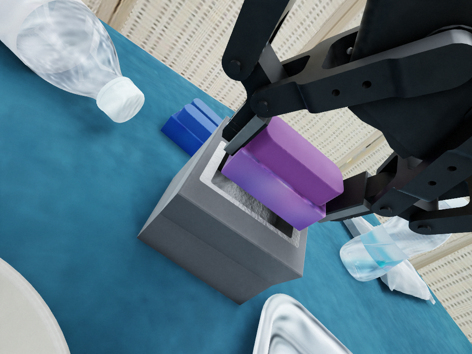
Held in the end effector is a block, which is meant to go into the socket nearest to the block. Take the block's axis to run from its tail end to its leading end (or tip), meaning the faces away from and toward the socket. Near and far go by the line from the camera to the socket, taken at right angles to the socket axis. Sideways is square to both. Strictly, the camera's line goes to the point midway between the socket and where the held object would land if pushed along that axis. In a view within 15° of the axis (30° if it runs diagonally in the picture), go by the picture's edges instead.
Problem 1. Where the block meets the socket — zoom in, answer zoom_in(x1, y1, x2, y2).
zoom_in(140, 110, 330, 300)
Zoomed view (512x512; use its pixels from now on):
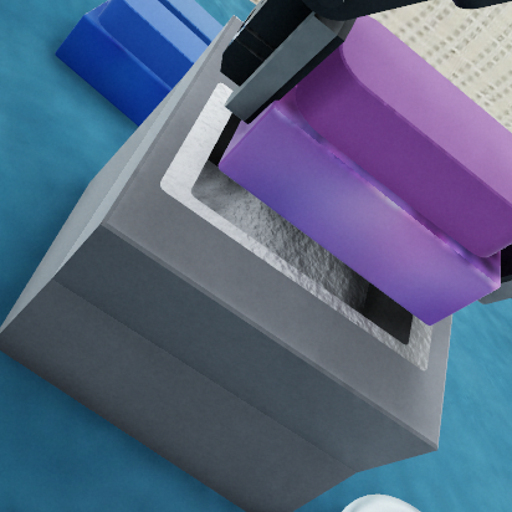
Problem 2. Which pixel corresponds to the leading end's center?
(338, 208)
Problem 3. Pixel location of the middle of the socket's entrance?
(319, 223)
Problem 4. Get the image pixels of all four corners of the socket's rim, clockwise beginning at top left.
(236, 104), (424, 247), (407, 348), (189, 193)
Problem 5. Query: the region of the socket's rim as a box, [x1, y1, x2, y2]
[189, 104, 424, 348]
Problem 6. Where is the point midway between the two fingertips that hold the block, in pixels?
(373, 175)
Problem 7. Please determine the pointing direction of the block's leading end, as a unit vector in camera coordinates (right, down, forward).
[-0.57, 0.53, 0.63]
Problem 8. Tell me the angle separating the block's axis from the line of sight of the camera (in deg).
55°
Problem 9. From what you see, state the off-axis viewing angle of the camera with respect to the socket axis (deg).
48°
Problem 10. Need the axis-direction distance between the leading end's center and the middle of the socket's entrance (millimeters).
7.3 mm
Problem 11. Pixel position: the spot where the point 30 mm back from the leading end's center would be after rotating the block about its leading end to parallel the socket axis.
(431, 142)
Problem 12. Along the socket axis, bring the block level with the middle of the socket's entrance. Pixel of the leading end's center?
(319, 221)
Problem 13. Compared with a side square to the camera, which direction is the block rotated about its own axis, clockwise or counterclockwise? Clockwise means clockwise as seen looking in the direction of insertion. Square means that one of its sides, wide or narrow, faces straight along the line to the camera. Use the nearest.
Counterclockwise
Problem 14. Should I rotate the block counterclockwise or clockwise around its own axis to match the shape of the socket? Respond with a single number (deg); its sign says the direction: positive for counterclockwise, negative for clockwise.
1
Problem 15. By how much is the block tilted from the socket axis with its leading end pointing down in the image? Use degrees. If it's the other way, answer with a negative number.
2
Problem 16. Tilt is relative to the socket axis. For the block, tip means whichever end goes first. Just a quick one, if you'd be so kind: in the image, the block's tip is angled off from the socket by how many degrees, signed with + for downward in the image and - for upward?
+2°
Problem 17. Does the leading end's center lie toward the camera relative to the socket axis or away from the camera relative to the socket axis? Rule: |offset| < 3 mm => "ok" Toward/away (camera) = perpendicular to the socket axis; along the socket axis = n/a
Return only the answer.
ok
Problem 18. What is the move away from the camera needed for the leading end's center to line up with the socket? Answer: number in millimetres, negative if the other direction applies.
-0.3
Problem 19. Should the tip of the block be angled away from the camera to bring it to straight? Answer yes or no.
yes
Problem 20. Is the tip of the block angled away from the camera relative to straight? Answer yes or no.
no
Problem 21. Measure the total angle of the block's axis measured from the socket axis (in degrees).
5°
